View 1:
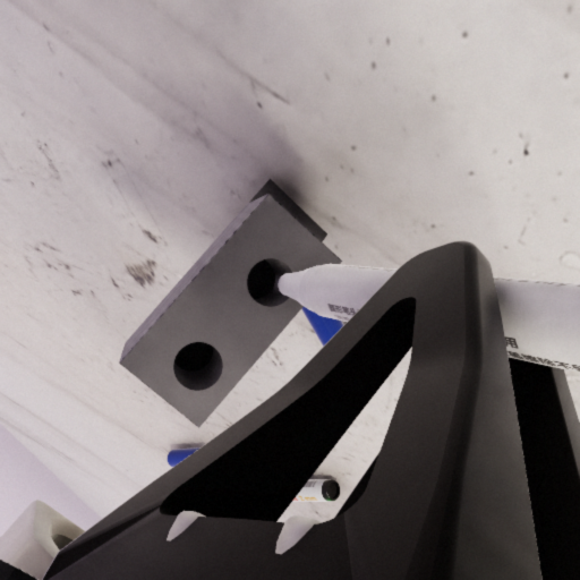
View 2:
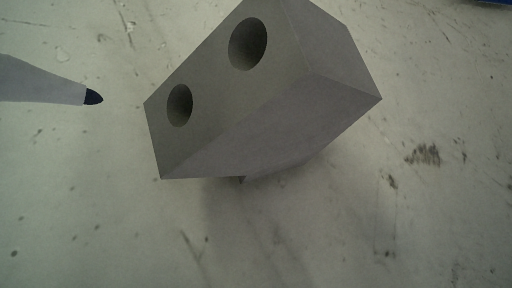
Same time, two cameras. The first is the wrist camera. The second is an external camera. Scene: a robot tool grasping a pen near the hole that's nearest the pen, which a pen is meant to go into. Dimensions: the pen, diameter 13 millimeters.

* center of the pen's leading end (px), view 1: [279, 283]
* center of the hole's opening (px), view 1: [271, 282]
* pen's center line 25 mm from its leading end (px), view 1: [324, 289]
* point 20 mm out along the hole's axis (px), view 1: [282, 285]
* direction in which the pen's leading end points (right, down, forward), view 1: [-0.46, -0.08, 0.88]
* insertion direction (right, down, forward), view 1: [-0.20, -0.06, 0.98]
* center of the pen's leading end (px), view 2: [103, 100]
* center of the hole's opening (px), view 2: [179, 105]
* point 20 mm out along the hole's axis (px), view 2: [124, 97]
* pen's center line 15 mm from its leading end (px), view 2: [41, 86]
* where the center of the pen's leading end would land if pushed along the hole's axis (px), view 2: [181, 111]
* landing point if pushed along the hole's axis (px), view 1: [263, 279]
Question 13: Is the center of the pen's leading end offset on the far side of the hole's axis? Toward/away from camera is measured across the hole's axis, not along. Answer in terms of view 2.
no
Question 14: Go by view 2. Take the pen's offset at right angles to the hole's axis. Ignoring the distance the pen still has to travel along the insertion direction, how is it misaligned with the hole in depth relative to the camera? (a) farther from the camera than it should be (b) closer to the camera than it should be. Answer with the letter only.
b
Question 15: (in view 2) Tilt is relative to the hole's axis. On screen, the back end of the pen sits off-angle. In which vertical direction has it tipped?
Up
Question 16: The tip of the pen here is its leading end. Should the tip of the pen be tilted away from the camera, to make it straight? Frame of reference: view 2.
Yes
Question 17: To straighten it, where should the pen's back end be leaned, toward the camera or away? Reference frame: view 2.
It should be leaned toward the camera.
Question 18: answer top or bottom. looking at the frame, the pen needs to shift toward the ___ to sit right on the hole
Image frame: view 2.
top
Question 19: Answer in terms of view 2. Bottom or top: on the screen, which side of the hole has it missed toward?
bottom
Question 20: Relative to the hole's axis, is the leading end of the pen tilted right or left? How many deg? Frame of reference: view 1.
16 degrees left
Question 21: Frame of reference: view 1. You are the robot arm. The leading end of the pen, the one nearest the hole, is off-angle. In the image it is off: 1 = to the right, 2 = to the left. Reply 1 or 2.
2
